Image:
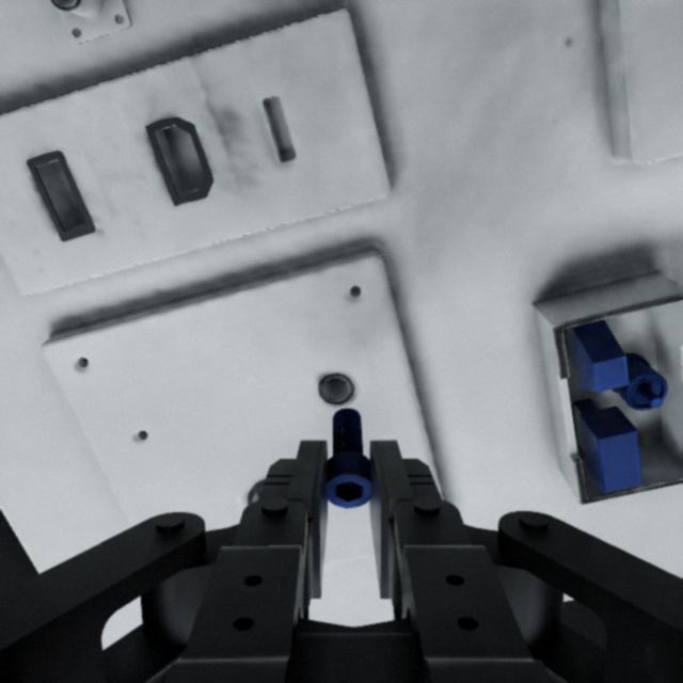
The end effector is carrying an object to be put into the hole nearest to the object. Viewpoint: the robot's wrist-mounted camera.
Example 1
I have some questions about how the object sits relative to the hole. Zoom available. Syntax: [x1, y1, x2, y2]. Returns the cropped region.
[260, 330, 420, 490]
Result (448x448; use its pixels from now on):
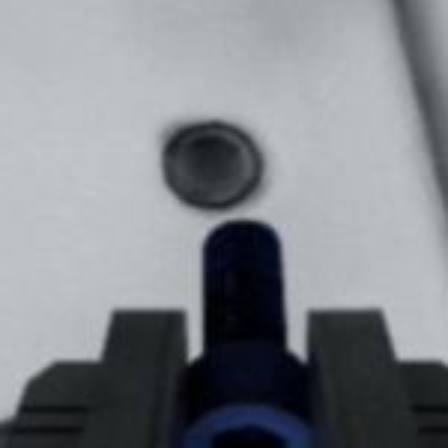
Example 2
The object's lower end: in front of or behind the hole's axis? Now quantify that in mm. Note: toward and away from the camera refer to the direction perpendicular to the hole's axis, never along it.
in front, 2 mm
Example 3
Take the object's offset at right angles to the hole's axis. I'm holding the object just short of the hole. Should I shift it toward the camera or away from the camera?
I should shift it away from the camera.
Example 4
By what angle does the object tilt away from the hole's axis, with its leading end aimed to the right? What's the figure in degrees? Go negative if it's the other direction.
-1
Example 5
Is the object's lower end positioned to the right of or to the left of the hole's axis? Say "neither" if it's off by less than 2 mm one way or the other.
right
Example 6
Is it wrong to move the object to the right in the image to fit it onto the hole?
Yes
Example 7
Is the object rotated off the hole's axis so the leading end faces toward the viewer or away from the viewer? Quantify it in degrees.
toward, 12°
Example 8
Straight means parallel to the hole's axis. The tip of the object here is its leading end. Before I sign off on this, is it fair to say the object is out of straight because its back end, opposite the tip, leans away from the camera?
Yes
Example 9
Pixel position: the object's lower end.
(241, 245)
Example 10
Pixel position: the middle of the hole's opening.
(211, 166)
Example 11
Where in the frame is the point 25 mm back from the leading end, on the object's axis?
(248, 428)
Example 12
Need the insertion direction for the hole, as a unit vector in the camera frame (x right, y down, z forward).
[0.00, -0.38, 0.93]
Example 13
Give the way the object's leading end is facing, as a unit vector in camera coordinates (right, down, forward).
[-0.02, -0.56, 0.83]
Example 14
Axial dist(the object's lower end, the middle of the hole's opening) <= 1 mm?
no
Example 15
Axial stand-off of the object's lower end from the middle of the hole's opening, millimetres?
22 mm
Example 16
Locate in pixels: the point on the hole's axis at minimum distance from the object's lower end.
(209, 262)
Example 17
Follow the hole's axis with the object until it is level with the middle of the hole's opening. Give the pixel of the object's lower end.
(240, 151)
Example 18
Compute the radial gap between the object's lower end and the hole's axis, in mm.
4 mm
